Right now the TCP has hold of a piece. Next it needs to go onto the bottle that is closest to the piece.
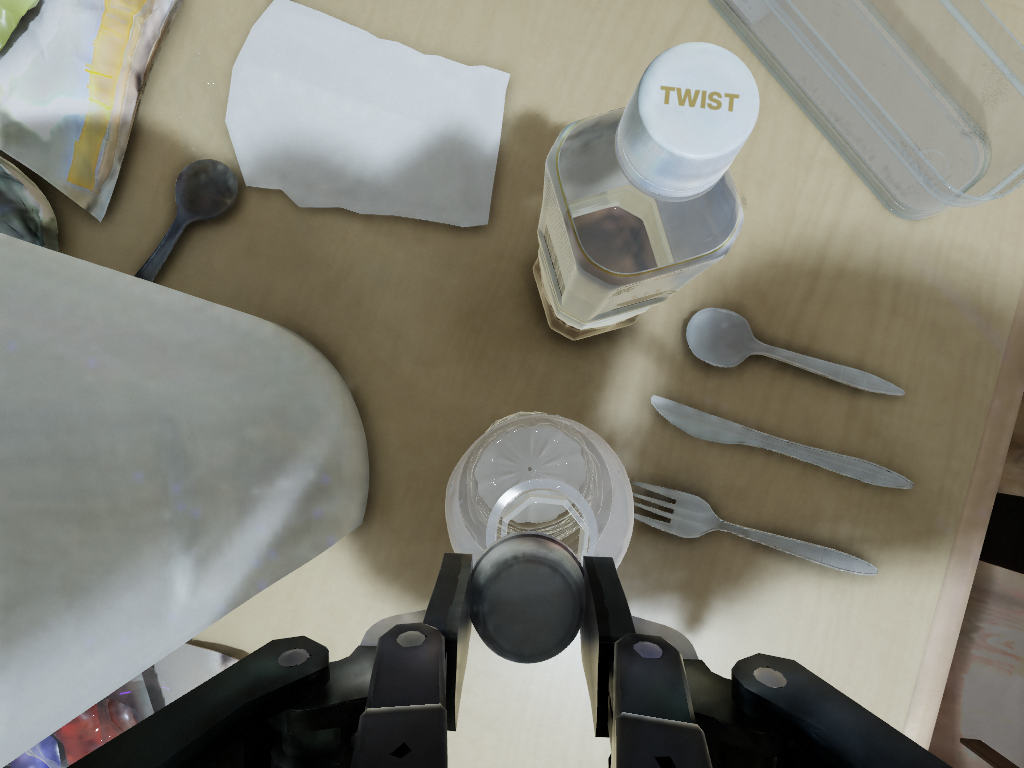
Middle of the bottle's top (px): (544, 542)
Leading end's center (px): (527, 591)
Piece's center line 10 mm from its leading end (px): (528, 606)
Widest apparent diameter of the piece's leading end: 122 px
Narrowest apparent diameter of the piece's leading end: 119 px
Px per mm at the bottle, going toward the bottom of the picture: 3.8
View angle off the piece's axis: 18°

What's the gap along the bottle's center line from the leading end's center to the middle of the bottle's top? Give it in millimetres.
Can't tell exactly when looking along the axis: about 2 to 18 mm. A side view would settle it.
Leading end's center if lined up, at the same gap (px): (545, 550)

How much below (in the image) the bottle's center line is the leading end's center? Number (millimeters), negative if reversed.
10.1

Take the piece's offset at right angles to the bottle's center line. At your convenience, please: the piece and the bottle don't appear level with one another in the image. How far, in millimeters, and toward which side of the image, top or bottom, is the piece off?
Toward the bottom, 10.1 mm
